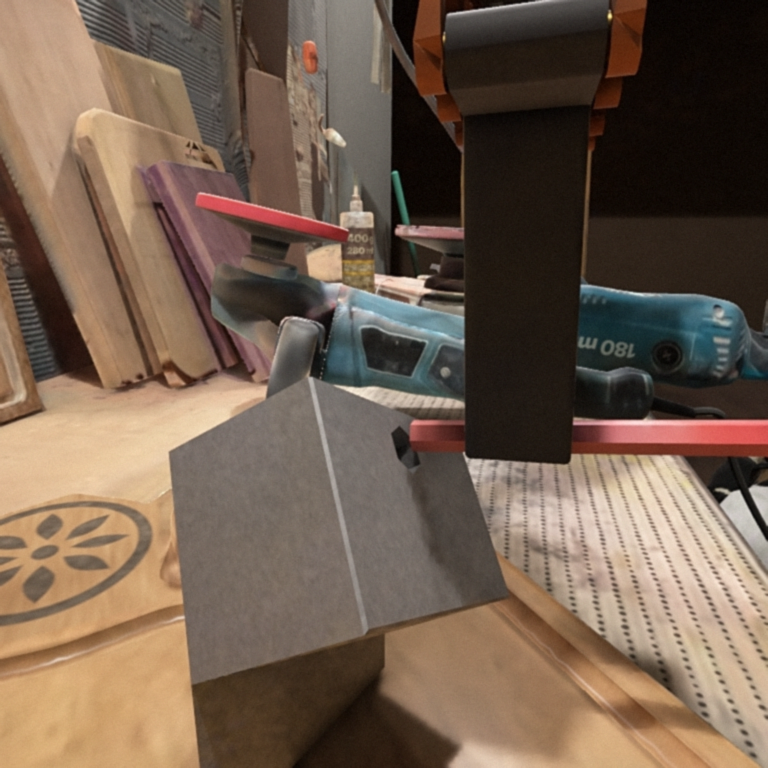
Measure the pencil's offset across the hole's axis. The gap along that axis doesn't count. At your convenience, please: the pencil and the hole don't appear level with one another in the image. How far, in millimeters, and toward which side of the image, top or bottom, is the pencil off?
Toward the top, 2 mm
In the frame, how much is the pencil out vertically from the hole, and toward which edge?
2 mm, toward the top edge
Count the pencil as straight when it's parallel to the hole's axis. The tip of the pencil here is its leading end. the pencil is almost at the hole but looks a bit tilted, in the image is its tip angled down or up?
its tip is angled up.
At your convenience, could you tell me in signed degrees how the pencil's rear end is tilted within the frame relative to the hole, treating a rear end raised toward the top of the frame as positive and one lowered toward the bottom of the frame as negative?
-23°
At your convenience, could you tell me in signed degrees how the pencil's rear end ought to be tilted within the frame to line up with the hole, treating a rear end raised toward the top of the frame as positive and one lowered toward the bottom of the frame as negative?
+23°
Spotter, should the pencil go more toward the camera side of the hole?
Yes
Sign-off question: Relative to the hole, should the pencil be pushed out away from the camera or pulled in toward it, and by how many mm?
In toward the camera, 2 mm
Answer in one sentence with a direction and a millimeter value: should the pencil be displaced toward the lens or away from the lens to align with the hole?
It should be displaced 2 mm toward the lens.
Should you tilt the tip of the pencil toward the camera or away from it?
away
